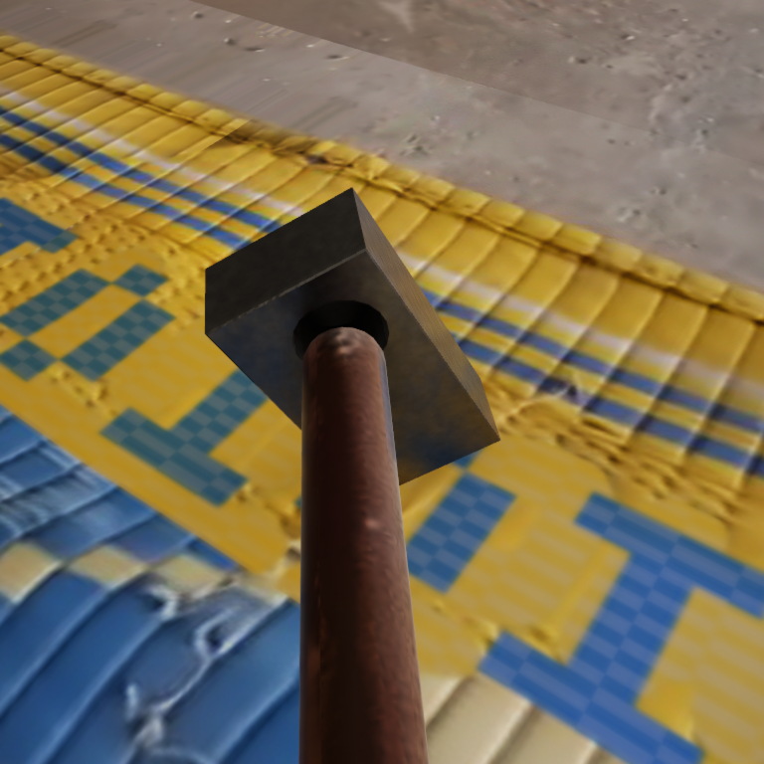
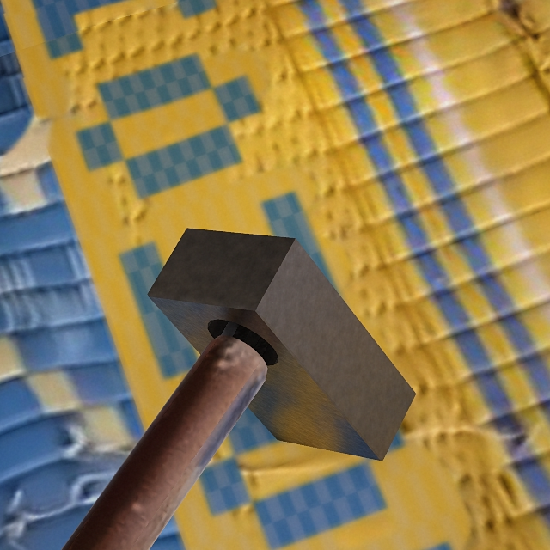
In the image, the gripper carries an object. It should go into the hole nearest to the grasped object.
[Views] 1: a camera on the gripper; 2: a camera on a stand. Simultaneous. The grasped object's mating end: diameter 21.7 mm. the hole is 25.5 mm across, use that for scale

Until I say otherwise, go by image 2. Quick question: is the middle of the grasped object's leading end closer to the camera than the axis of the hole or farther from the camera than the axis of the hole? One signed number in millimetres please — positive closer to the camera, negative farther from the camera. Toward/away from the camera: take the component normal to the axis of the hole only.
-4
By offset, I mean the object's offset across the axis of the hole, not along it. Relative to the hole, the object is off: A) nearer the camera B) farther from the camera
B
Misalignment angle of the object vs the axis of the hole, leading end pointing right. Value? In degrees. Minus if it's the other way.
5
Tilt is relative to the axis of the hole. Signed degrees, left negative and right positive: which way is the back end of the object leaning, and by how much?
-5°
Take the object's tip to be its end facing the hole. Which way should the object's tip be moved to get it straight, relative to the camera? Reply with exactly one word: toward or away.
toward
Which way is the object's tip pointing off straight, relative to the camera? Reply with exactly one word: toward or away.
away
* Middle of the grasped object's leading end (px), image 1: (343, 356)
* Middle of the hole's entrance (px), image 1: (341, 338)
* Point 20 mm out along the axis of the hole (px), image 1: (349, 391)
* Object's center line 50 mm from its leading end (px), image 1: (350, 500)
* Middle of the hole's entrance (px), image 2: (242, 342)
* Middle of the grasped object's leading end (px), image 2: (241, 355)
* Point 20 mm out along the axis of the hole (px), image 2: (214, 393)
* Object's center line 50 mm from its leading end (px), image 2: (156, 476)
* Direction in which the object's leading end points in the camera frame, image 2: [0.52, -0.73, 0.44]
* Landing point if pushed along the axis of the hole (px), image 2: (244, 349)
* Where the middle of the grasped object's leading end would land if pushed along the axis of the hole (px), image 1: (342, 350)
